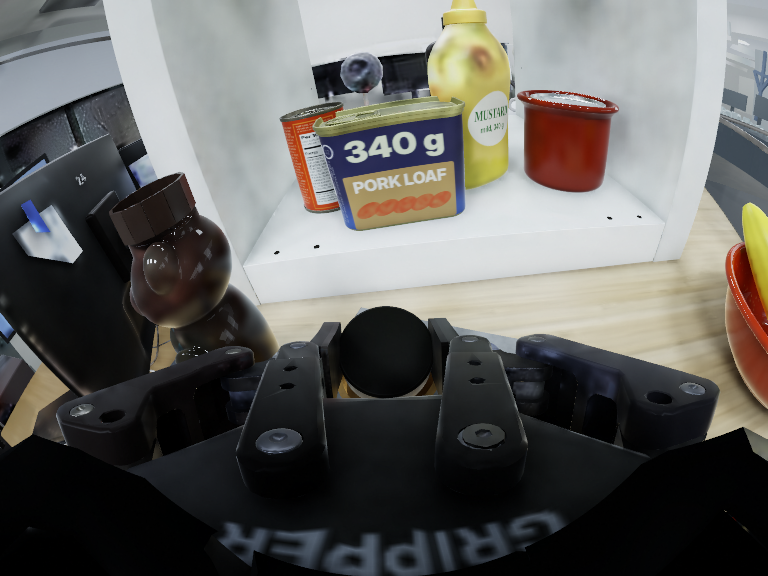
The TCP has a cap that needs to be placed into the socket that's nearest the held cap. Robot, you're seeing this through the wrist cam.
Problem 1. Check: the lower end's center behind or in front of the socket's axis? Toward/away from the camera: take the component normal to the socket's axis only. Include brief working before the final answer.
Lower end at [386, 361], socket at [388, 369]
Gap along the axis ≈ 10.5 mm
Pushed straight in, it lands at [389, 374]
Its miss has a component of 5.3 px toward the viewer
Scale that way ≈ 1.74 px/mm
Offset = 5.3 / 1.74 = 3.0 mm
Answer: In front

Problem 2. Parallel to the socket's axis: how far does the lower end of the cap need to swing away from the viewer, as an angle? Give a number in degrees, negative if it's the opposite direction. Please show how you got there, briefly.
If it were straight, the cap would be seen about 38° from end-on
It's seen about 16° from end-on
Its top leans 38 - 16 = 22° toward the viewer, so its lower end points away from the viewer
Answer: -22

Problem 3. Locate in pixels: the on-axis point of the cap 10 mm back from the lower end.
[386, 354]

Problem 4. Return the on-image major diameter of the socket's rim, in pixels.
95

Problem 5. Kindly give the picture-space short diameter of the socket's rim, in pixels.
75

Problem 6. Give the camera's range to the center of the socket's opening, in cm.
15.5 cm

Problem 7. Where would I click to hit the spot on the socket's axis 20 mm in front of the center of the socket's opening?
[381, 342]

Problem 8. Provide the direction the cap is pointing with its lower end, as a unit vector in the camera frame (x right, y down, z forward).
[0.03, 0.48, 0.88]

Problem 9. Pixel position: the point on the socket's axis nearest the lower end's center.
[384, 355]
